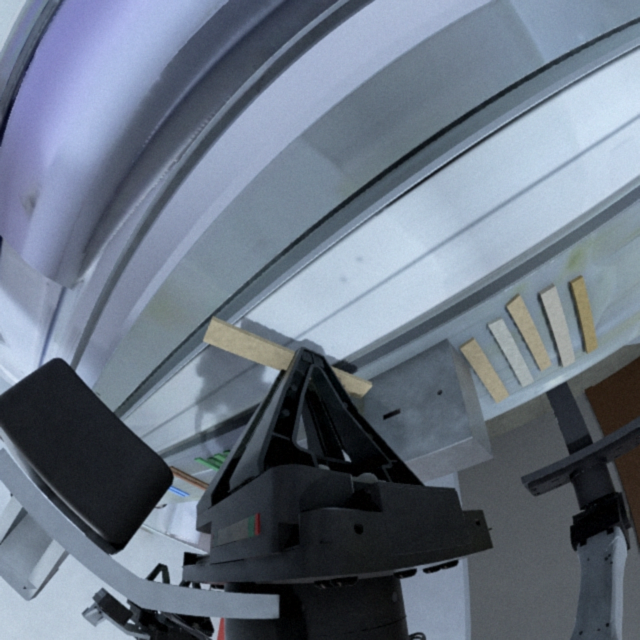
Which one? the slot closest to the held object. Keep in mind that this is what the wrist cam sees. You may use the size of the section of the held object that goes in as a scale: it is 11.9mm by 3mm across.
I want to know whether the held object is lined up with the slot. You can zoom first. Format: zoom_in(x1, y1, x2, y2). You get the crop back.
zoom_in(310, 340, 440, 470)
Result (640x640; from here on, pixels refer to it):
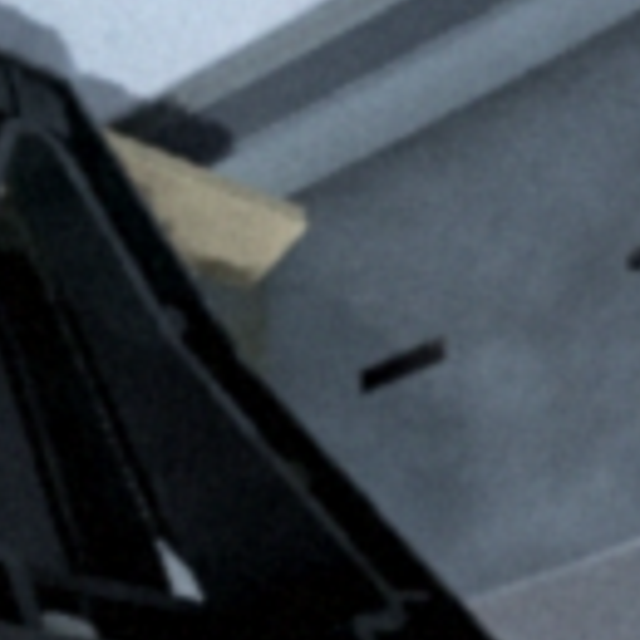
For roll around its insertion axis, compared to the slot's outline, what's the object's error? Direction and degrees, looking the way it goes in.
Counterclockwise 10°
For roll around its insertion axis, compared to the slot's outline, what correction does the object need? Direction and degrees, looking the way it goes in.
Clockwise 10°
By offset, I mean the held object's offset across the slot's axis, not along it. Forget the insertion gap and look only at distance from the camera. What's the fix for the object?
Move it away from the camera.
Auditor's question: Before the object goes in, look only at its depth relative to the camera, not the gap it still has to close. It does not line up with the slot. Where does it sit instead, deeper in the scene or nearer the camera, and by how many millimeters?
Nearer the camera, 8.0 mm
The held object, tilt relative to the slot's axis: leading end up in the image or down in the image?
Up
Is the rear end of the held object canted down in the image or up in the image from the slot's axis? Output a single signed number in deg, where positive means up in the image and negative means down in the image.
-15
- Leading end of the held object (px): x=278, y=250
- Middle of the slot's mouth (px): x=402, y=365
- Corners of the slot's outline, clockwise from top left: x=361, y=370, x=442, y=336, x=444, y=359, x=363, y=394
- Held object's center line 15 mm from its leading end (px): x=172, y=212
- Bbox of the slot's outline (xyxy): [361, 336, 444, 394]
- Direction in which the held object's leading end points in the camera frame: [0.83, 0.38, 0.41]
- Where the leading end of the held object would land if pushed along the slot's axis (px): x=446, y=381
